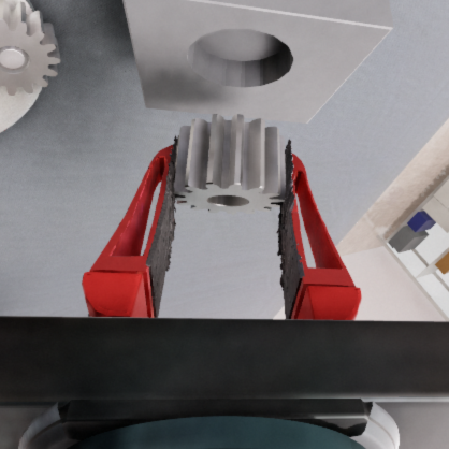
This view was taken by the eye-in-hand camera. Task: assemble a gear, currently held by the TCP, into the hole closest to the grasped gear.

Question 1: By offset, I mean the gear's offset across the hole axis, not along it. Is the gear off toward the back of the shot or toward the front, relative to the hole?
Toward the back
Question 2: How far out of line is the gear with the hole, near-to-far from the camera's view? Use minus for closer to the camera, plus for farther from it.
+2.5 mm
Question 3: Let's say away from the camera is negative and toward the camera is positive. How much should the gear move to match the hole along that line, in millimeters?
+2.5 mm
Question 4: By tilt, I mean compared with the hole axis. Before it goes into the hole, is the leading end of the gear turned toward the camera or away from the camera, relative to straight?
away
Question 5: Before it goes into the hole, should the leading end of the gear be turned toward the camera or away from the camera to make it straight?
toward
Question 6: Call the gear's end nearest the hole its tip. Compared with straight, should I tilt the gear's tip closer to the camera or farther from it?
Closer to the camera.
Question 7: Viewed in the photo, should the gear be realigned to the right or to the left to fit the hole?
Right
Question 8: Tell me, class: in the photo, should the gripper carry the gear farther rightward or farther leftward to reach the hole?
It should carry it farther rightward.
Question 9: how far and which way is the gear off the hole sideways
2.3 mm left
